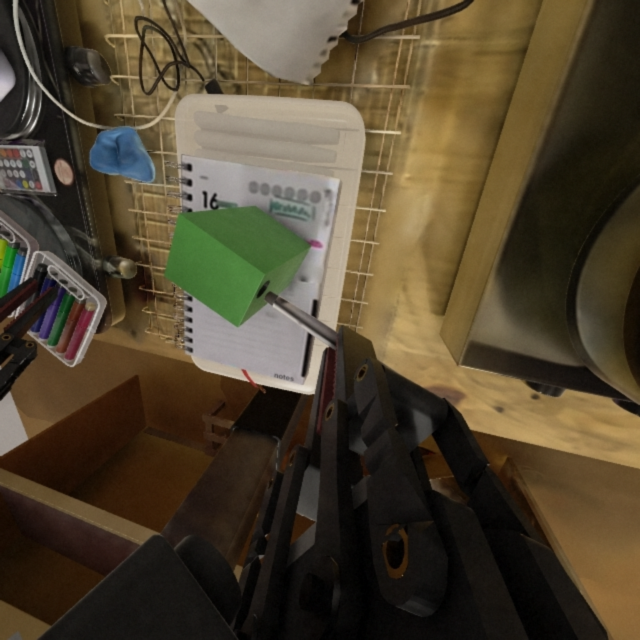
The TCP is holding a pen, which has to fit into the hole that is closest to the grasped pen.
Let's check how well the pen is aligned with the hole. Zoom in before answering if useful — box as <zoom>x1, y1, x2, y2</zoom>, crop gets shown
<zoom>230, 260, 330, 360</zoom>
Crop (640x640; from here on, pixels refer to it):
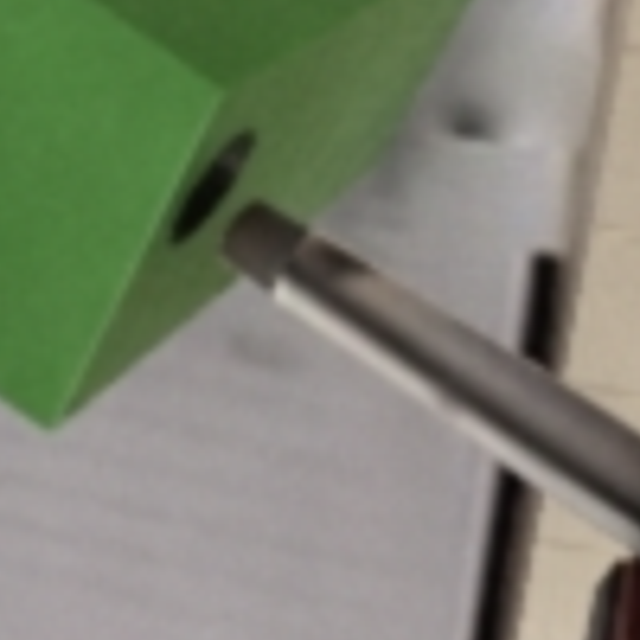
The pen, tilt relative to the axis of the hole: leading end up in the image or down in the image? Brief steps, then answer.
Leading end at [236, 225]
30 mm back along its center line: [483, 389]
If it were straight, that would be at [478, 396]
The difference has a component of 8.1 px up in the image
At about 9.86 px/mm, that's 8.1 / 9.86 = 0.8 mm
Its tail end leans asin(0.8 / 30) = 2° that way, so its leading end points down in the image
=> Down
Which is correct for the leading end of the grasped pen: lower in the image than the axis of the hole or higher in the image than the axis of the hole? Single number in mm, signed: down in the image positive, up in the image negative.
+1.7
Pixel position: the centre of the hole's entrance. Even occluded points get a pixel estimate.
[212, 188]
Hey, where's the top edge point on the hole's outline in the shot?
[248, 137]
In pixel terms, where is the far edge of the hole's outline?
[223, 196]
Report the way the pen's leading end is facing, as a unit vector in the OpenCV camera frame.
[-0.83, -0.55, 0.00]
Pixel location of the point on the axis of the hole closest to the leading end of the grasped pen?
[255, 218]
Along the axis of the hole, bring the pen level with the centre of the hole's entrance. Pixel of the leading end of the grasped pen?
[191, 193]
